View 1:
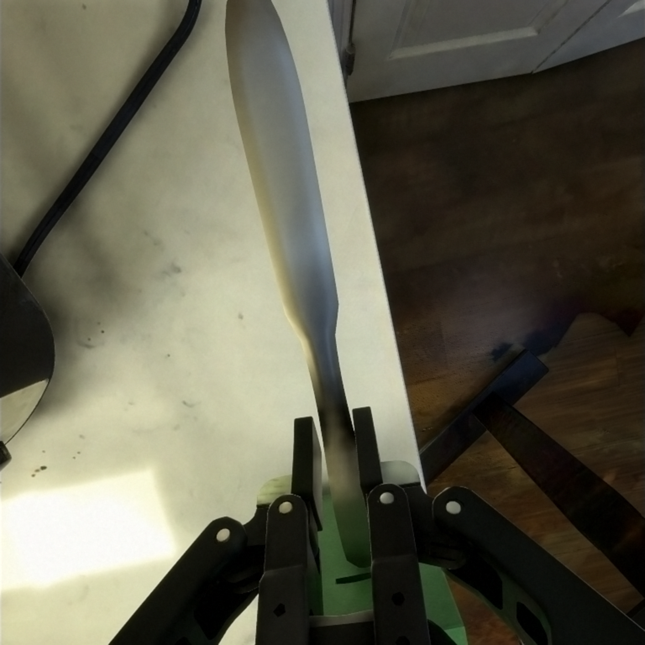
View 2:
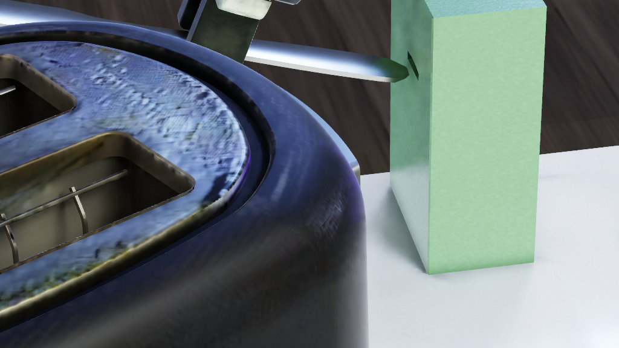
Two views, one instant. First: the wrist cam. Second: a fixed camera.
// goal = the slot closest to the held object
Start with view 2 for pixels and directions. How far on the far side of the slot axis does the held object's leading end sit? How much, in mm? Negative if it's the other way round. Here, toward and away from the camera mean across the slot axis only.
+8
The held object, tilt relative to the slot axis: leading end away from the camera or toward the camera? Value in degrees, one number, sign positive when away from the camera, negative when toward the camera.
+6
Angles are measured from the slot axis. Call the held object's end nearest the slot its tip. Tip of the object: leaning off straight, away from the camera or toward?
Away
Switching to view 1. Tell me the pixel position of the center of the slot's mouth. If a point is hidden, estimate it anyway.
(355, 578)
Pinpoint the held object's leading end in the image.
(365, 565)
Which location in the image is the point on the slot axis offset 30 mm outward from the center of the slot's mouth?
(341, 519)
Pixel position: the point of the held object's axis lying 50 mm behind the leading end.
(348, 484)
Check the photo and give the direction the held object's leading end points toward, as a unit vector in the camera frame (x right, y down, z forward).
[0.18, 0.90, 0.39]
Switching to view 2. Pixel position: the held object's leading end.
(407, 72)
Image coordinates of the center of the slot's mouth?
(413, 64)
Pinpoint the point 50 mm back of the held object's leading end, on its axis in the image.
(280, 53)
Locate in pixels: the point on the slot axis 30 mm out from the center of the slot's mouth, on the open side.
(334, 72)
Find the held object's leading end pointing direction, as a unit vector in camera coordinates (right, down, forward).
[0.96, 0.13, 0.26]
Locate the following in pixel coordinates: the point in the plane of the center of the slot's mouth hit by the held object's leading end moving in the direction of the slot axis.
(409, 72)
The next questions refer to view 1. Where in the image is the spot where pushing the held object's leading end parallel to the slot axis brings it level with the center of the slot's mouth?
(365, 567)
